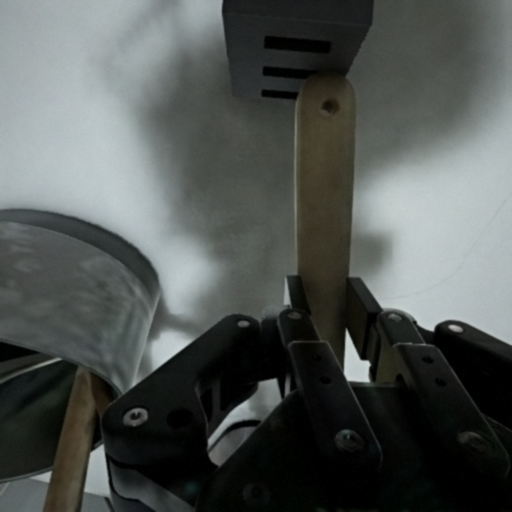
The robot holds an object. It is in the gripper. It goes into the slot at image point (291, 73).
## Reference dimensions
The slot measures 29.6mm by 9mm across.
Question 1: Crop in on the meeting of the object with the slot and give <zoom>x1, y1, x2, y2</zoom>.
<zoom>180, 40, 430, 290</zoom>
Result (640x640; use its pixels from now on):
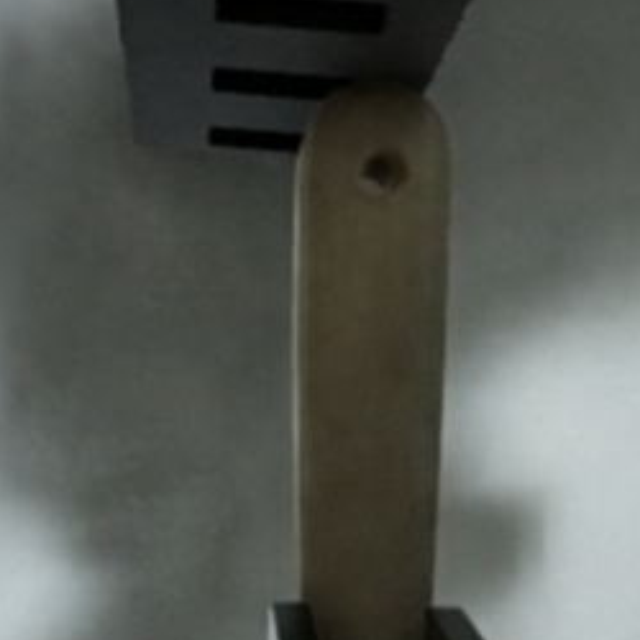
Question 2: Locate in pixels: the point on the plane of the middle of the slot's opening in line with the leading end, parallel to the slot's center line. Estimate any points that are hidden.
(374, 84)
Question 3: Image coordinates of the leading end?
(374, 90)
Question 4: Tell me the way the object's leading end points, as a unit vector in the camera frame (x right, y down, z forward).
[0.03, -1.00, 0.05]
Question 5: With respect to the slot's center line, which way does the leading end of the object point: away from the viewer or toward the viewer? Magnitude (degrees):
Away, 2°
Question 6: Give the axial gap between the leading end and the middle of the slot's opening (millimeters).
1.1 mm
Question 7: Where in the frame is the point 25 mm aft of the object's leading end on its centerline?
(371, 217)
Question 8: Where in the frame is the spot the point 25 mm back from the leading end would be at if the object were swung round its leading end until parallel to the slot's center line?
(364, 218)
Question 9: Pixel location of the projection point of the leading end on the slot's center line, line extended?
(285, 91)
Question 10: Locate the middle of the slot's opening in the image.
(285, 85)
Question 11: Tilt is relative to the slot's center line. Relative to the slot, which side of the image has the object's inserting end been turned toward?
Left
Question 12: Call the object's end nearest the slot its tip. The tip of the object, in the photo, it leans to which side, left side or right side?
left
